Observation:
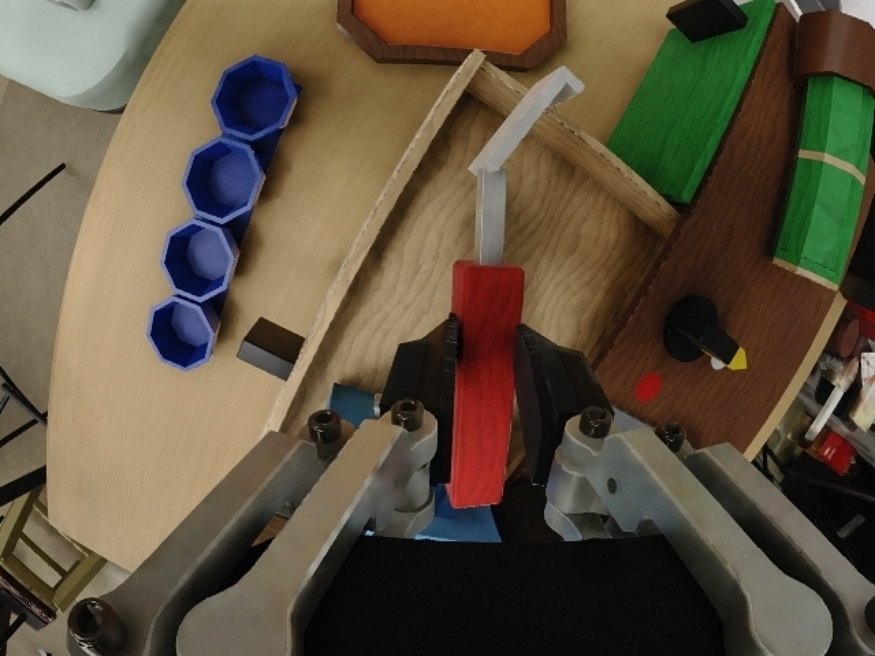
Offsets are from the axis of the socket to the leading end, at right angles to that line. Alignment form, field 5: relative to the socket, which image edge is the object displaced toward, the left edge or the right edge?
Right edge
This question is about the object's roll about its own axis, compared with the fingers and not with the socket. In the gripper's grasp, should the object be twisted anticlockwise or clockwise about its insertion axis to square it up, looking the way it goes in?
Clockwise
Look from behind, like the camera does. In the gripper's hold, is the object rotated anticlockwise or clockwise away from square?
It's rotated anticlockwise by 12 degrees.
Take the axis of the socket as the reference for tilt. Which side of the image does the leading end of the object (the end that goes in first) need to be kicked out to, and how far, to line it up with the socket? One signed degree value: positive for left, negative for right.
19°
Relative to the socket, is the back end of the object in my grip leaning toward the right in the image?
No
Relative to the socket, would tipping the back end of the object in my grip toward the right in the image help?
Yes
